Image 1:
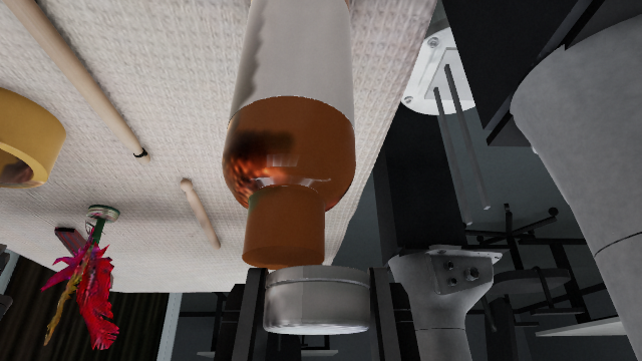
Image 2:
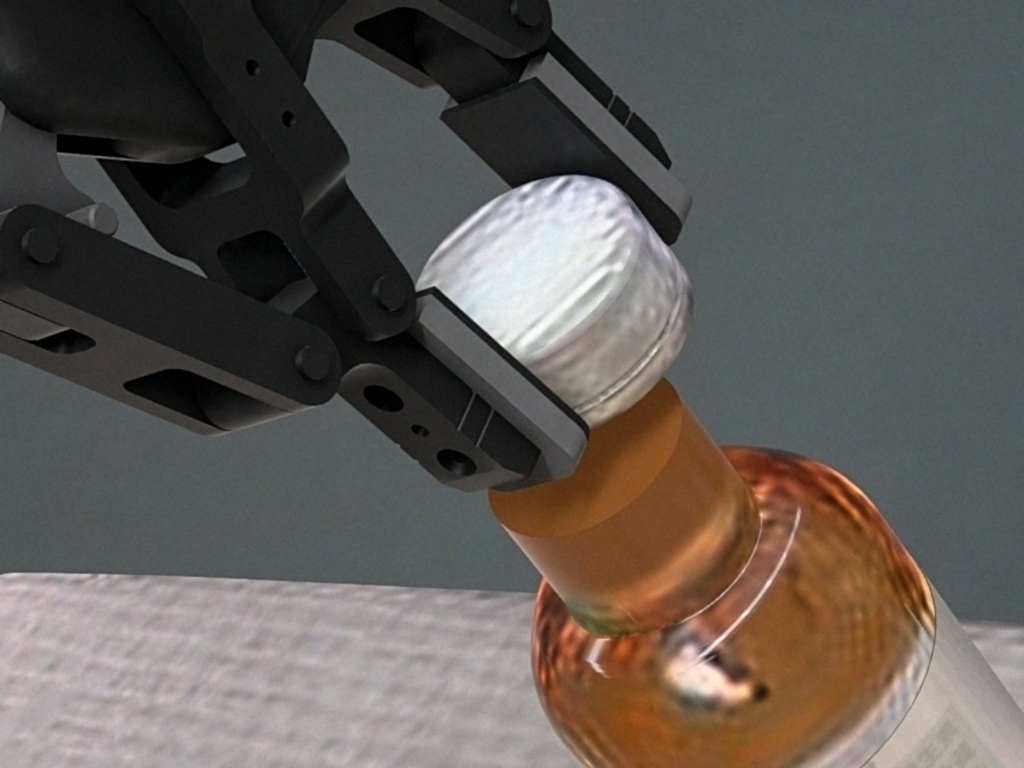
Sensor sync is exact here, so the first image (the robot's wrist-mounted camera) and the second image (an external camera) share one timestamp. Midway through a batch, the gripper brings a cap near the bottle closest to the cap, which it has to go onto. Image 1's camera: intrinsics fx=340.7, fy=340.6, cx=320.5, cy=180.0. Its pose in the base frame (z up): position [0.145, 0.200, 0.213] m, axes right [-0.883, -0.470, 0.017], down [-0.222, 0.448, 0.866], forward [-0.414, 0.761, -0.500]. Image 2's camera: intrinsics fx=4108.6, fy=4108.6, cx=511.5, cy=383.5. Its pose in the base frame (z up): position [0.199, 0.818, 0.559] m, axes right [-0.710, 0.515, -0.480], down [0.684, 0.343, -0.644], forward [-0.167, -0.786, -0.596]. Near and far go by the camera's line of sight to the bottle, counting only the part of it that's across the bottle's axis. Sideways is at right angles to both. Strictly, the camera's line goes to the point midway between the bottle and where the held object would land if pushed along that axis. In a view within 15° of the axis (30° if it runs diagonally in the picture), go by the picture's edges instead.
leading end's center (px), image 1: (318, 278)
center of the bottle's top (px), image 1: (283, 259)
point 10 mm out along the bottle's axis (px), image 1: (282, 283)
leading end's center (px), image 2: (576, 345)
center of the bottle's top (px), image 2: (584, 451)
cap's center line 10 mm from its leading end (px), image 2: (547, 303)
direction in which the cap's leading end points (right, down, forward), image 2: [0.46, 0.63, 0.62]
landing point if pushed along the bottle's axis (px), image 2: (602, 381)
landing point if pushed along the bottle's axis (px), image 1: (317, 256)
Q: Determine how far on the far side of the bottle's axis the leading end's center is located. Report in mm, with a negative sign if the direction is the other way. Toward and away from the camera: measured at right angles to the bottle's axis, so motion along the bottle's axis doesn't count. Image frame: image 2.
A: 11.5
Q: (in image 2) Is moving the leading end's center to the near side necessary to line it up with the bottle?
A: yes
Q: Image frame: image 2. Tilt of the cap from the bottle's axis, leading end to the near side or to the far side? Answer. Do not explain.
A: far side
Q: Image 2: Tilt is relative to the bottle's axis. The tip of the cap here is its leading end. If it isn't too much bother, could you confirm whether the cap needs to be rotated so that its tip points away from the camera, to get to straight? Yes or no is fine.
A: No
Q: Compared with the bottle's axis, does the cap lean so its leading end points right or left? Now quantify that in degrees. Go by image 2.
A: 0.4° left
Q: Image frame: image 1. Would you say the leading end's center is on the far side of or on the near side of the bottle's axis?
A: near side
